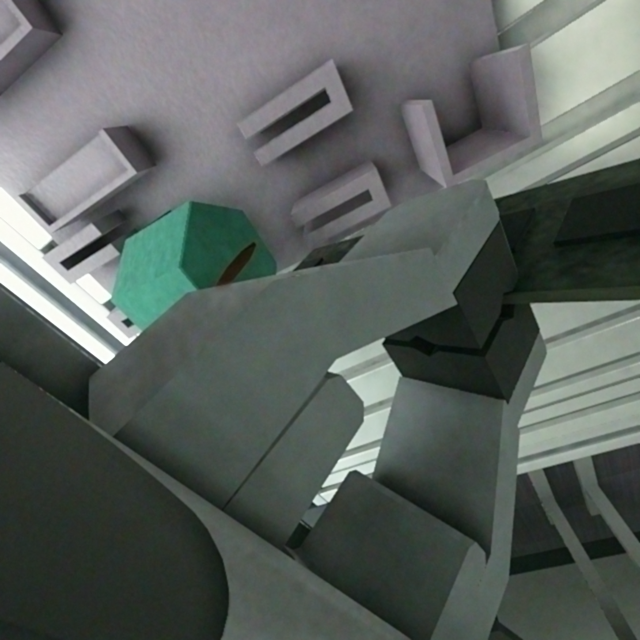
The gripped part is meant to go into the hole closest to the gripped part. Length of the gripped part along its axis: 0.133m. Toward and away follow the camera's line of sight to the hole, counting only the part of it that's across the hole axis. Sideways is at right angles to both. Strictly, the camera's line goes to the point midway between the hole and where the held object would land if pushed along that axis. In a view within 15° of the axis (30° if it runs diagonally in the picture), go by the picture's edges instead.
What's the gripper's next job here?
Swing the gripped part's back end 4° up in the image and 26° away from the camera, pivoting on its leading end. Move the gripped part 10.7 mm up in the image and 1.0 mm towards the camera. Then slide it straight in.
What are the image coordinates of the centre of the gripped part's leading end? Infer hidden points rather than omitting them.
(288, 278)
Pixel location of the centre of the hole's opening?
(237, 264)
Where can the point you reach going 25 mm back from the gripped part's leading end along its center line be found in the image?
(335, 269)
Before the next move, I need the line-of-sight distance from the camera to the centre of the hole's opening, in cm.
12.1 cm
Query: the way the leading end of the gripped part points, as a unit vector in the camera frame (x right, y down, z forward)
[-0.61, -0.01, 0.79]
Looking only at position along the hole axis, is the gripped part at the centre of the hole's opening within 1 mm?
No
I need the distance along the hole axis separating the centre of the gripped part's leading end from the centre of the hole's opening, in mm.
16.9
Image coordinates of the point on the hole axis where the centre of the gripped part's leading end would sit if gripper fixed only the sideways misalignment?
(274, 248)
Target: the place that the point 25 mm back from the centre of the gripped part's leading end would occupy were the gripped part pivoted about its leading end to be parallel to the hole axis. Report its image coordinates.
(353, 254)
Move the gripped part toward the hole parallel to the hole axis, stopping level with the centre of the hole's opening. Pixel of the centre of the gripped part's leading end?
(251, 291)
